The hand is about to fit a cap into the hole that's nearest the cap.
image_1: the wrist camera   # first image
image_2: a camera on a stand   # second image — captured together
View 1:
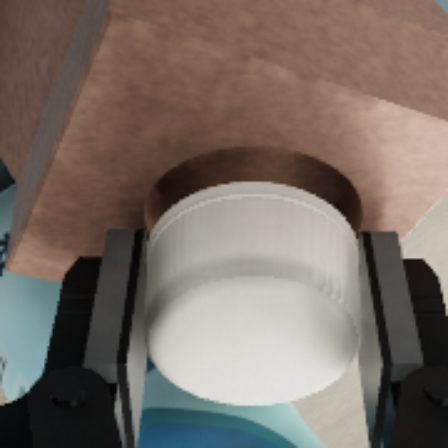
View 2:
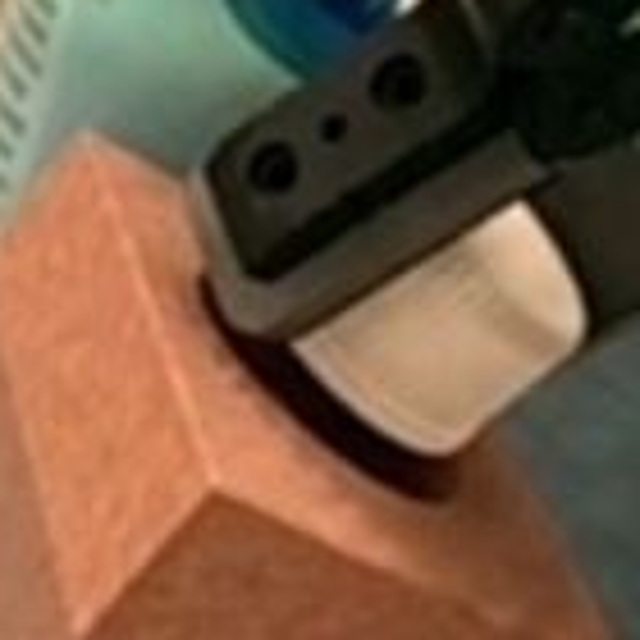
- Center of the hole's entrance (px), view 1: (254,219)
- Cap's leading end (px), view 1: (253,259)
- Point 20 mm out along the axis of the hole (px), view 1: (255,308)
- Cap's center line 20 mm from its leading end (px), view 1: (254,342)
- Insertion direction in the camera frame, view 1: [-0.05, -0.84, 0.54]
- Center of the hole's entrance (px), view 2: (333,379)
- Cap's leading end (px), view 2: (348,318)
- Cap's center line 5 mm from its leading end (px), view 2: (378,293)
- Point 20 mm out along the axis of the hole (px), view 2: (447,261)
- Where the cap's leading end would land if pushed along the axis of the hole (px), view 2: (314,354)
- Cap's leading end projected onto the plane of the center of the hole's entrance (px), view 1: (253,233)

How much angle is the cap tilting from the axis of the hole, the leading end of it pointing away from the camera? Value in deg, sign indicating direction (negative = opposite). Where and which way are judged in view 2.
4

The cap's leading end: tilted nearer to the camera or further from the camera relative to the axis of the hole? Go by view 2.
Further

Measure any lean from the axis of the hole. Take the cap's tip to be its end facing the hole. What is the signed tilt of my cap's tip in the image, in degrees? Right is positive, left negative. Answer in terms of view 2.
-7°

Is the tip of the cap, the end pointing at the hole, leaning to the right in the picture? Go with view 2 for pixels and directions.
No

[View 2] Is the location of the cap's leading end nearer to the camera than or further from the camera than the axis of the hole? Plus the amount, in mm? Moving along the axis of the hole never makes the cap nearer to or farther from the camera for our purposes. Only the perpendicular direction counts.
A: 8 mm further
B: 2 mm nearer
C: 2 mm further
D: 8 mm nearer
C

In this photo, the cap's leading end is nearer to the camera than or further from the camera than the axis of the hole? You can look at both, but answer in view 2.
Further

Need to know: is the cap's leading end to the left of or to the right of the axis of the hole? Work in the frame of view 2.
Left

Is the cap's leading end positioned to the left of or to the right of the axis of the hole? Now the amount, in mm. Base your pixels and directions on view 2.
Left, 4 mm
